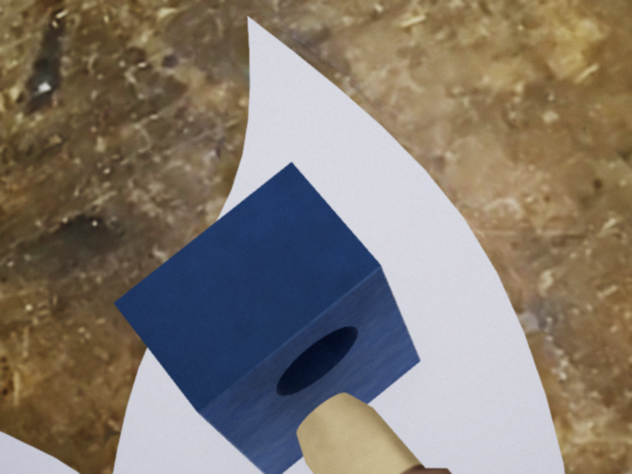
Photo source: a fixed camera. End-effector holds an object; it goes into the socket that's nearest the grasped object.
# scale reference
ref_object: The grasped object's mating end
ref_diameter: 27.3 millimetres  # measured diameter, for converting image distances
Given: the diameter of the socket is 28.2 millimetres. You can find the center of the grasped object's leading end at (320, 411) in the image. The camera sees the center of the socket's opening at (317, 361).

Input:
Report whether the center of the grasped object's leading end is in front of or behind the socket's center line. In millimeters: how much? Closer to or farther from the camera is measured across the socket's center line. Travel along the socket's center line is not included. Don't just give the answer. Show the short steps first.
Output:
Leading end at (320, 411), socket at (317, 361)
Gap along the axis ≈ 10.5 mm
Pushed straight in, it lands at (297, 383)
Its miss has a component of 4.4 px away from the viewer
Scale that way ≈ 1.1 px/mm
Offset = 4.4 / 1.1 = 4.0 mm
Answer: 4.0 mm behind
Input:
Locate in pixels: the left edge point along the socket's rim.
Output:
(277, 394)
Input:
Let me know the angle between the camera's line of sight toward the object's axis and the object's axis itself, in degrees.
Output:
74
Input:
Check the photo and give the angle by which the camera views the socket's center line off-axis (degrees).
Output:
72
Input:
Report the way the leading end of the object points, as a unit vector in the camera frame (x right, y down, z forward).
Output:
[-0.61, -0.71, 0.35]
